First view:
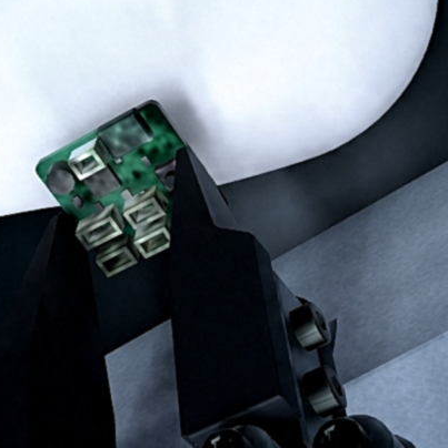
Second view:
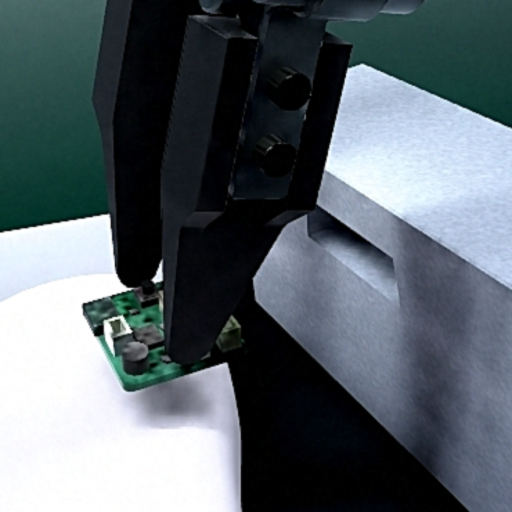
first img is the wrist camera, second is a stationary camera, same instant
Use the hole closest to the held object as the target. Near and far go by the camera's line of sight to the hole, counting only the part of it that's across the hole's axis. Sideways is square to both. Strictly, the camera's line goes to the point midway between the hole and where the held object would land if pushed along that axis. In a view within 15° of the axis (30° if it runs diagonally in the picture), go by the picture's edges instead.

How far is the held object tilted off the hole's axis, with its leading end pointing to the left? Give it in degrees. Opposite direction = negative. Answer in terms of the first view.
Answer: 1
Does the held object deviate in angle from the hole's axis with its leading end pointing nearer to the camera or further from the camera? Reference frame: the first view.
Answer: Further
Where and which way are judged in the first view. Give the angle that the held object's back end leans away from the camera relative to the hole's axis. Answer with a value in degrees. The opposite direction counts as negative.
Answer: -5
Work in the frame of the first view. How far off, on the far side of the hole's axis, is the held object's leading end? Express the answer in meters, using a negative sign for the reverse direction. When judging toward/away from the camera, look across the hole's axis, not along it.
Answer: 0.0003
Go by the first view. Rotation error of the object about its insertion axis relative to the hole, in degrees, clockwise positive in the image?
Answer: +2
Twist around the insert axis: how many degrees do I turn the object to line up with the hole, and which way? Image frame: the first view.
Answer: 2°, counterclockwise
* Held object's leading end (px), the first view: [168, 245]
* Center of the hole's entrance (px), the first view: [266, 371]
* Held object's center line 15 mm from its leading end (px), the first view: [118, 176]
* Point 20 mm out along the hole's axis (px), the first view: [199, 285]
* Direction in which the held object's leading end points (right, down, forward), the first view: [0.55, 0.79, 0.29]
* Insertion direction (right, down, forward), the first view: [0.58, 0.78, 0.22]
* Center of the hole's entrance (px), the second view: [348, 247]
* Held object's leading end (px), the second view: [218, 301]
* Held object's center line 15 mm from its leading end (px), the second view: [142, 324]
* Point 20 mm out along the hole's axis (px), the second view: [259, 283]
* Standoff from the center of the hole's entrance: 0.0289 m
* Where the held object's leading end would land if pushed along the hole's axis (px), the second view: [349, 249]
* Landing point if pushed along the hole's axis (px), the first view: [265, 371]
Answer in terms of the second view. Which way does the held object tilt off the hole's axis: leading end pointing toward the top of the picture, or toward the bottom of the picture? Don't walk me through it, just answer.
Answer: Down
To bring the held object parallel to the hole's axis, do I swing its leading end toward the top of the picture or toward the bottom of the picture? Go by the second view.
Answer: Up
